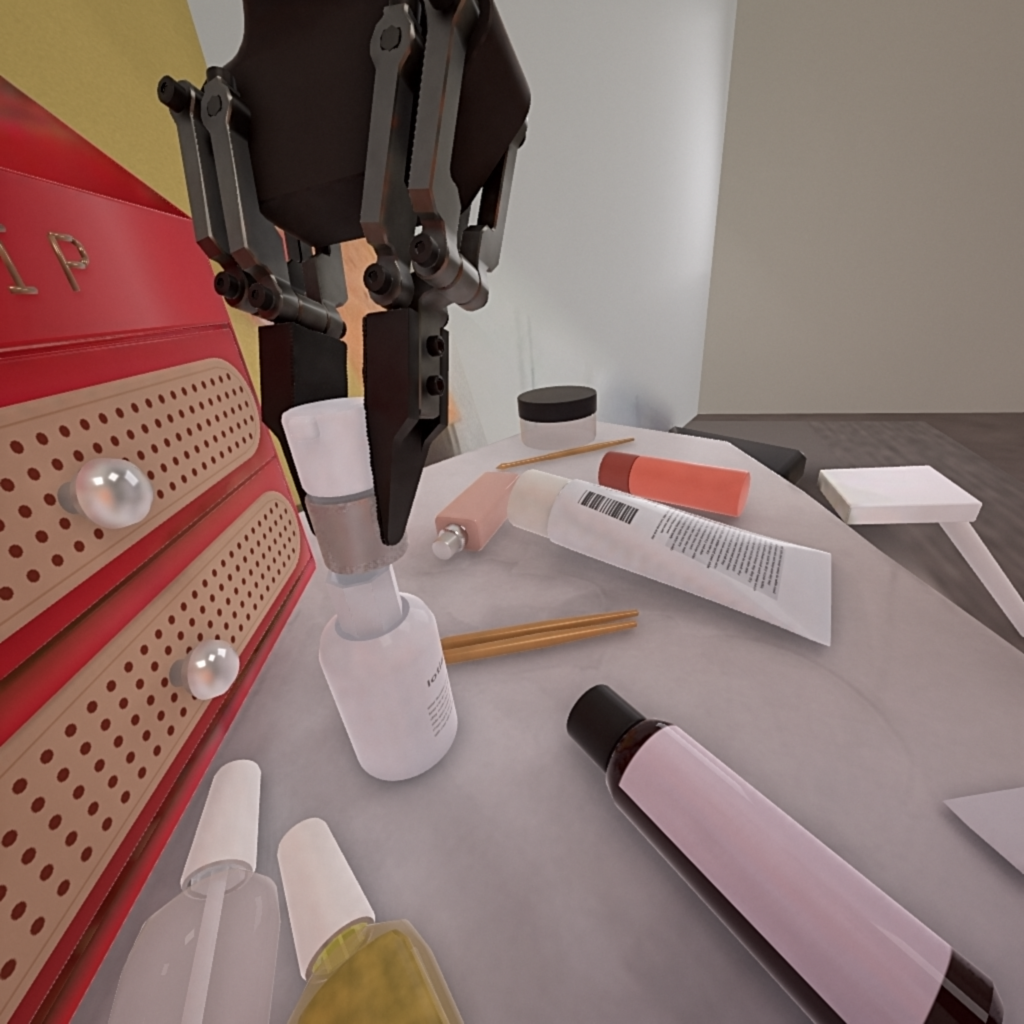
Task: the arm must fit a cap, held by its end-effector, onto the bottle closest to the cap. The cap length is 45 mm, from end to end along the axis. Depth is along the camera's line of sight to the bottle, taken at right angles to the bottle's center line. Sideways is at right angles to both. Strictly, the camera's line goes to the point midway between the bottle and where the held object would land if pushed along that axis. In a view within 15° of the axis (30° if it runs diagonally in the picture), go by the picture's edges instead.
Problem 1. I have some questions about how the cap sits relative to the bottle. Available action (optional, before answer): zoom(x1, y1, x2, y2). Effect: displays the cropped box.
zoom(220, 360, 470, 610)
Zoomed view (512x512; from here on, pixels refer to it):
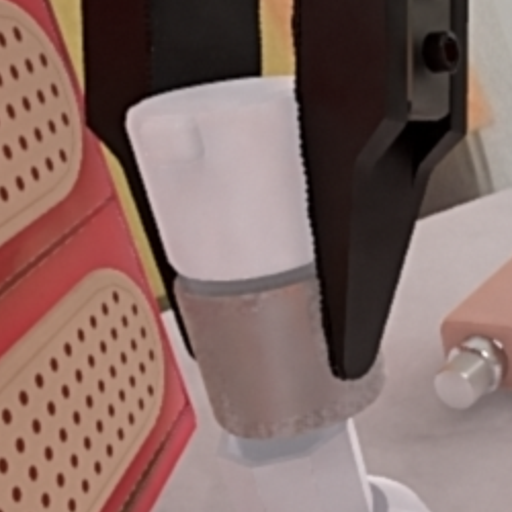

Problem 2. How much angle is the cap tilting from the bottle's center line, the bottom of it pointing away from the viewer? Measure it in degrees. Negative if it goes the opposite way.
-2

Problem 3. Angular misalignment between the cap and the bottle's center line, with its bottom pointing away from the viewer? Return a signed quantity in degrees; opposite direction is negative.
-2

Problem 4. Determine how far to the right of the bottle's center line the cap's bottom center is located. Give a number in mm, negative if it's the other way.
4

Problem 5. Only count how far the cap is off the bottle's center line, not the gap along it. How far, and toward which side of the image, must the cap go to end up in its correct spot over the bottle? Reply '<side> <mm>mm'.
left 4mm

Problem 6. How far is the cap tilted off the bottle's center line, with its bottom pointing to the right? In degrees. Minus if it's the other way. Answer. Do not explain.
-1
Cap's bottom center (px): [304, 397]
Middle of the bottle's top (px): [284, 427]
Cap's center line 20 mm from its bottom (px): [271, 272]
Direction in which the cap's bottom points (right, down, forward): [0.10, 0.91, 0.41]
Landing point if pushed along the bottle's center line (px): [312, 424]
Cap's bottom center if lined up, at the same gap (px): [275, 399]
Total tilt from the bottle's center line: 3°
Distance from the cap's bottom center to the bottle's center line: 4 mm
